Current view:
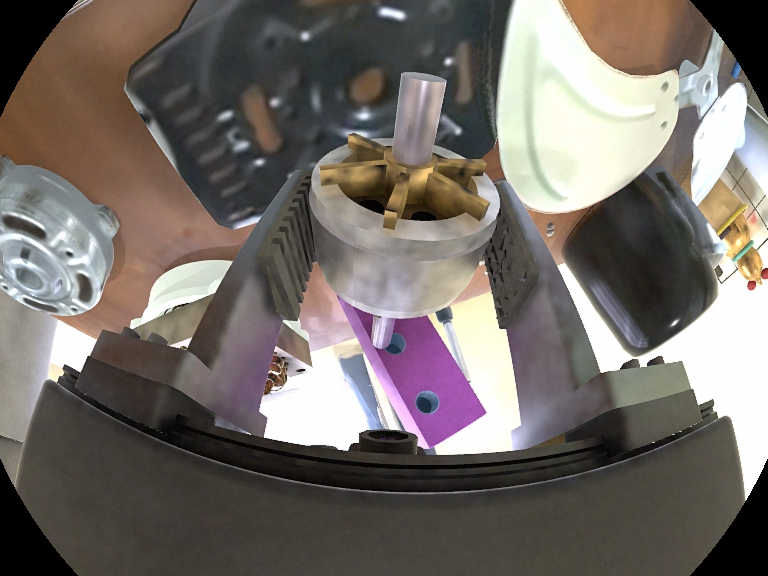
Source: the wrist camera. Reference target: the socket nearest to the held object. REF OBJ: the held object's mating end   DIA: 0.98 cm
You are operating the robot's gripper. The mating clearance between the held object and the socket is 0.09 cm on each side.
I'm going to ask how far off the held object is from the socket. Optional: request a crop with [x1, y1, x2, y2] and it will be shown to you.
[320, 280, 420, 380]
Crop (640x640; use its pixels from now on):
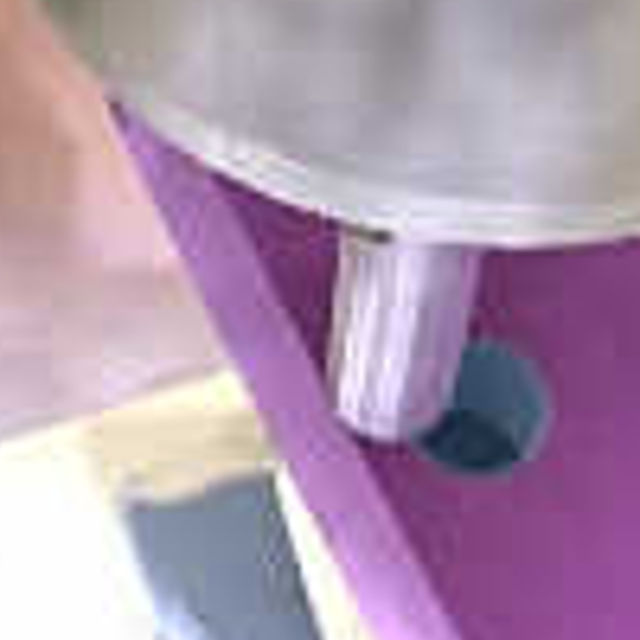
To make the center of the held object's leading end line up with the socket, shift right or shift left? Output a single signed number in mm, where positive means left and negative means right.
-7
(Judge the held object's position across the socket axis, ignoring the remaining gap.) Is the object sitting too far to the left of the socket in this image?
Yes
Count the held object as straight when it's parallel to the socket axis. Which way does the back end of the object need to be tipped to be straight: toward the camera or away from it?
The back end needs to be tipped toward the camera.
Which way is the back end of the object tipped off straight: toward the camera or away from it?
The back end is tipped away from the camera.
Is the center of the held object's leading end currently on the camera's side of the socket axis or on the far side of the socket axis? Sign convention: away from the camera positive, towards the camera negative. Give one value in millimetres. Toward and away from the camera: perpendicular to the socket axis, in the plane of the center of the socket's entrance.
-3
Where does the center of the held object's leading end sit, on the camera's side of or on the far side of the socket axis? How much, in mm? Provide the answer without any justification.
camera's side, 3 mm
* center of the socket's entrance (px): (475, 408)
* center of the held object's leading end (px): (389, 383)
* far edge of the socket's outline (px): (487, 344)
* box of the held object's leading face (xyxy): [327, 330, 450, 439]
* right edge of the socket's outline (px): (544, 421)
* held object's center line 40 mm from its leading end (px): (439, 89)
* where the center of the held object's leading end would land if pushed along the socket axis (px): (383, 423)
